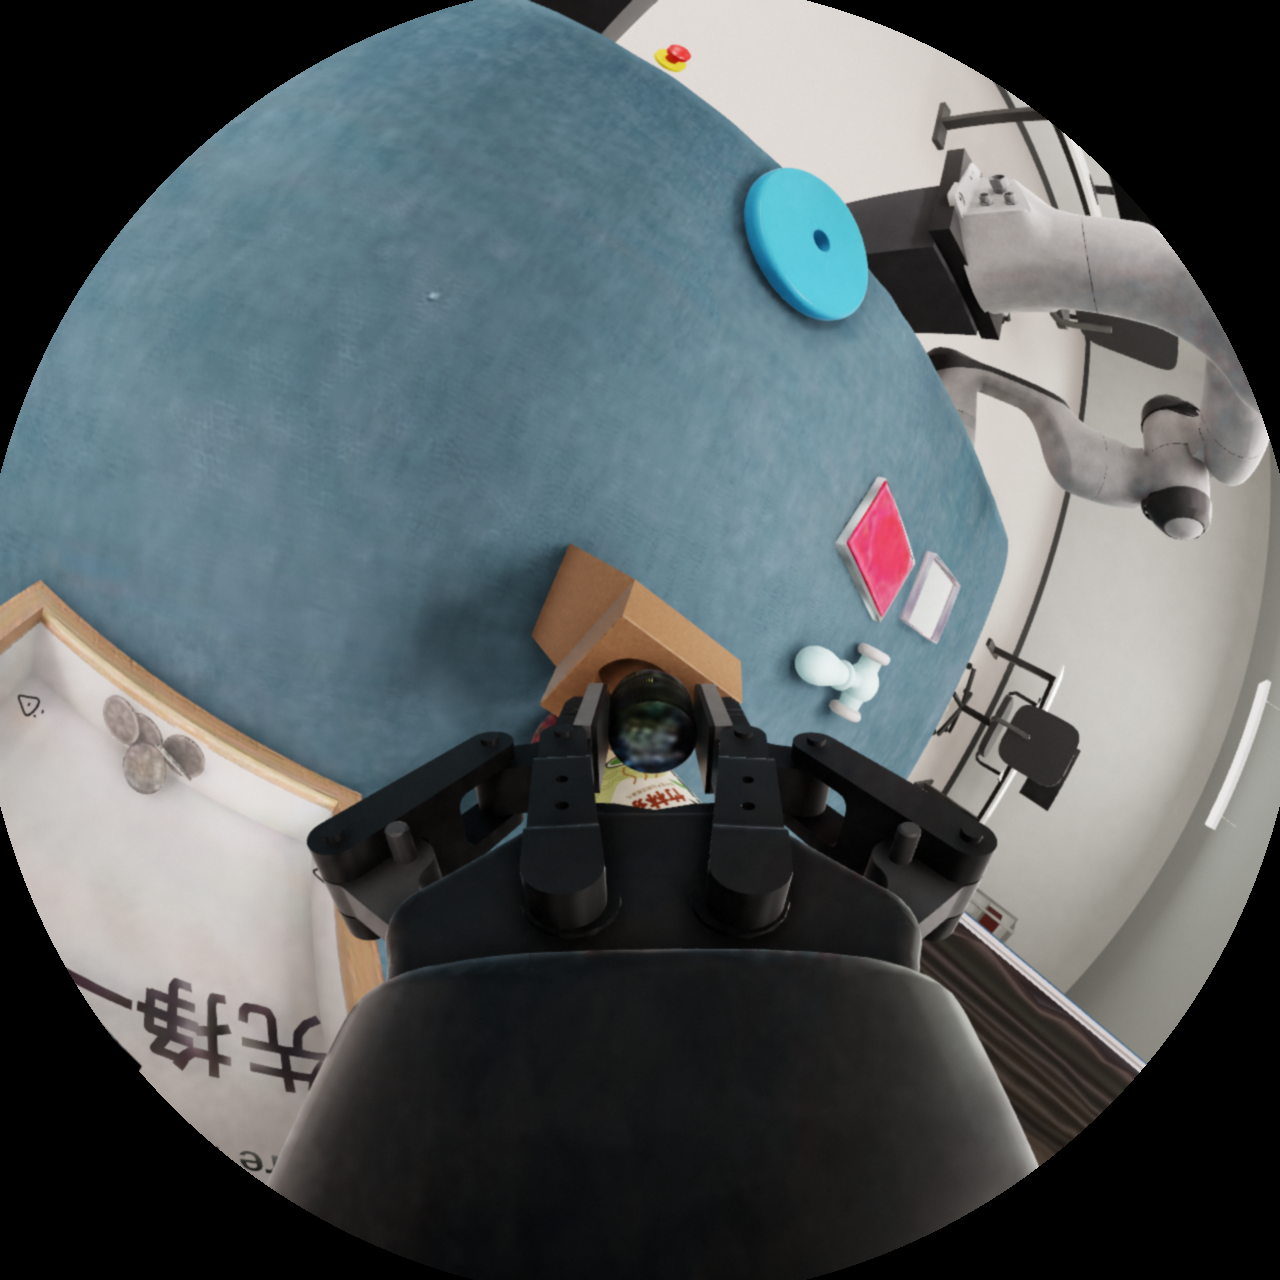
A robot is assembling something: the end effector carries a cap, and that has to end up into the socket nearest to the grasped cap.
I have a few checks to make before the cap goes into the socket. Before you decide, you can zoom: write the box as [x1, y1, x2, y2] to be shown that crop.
[500, 580, 750, 830]
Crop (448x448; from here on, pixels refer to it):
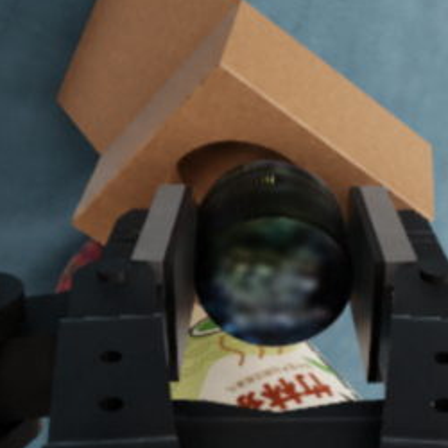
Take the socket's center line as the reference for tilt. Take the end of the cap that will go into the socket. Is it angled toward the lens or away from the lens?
Away from the lens
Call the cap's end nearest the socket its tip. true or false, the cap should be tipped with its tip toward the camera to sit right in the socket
true
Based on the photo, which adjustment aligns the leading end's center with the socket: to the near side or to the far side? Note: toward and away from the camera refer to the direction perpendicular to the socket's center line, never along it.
far side
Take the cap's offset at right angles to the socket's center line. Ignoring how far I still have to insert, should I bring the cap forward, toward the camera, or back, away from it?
I should bring it back.
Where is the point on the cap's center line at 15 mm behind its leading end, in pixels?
(273, 269)
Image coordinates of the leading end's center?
(270, 225)
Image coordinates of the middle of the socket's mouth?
(242, 206)
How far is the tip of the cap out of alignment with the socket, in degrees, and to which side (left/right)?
7 degrees, left
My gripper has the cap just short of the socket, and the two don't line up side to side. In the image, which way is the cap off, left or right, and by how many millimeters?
Right, 6.4 mm
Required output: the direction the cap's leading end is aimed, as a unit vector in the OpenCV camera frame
[-0.01, -0.42, 0.91]
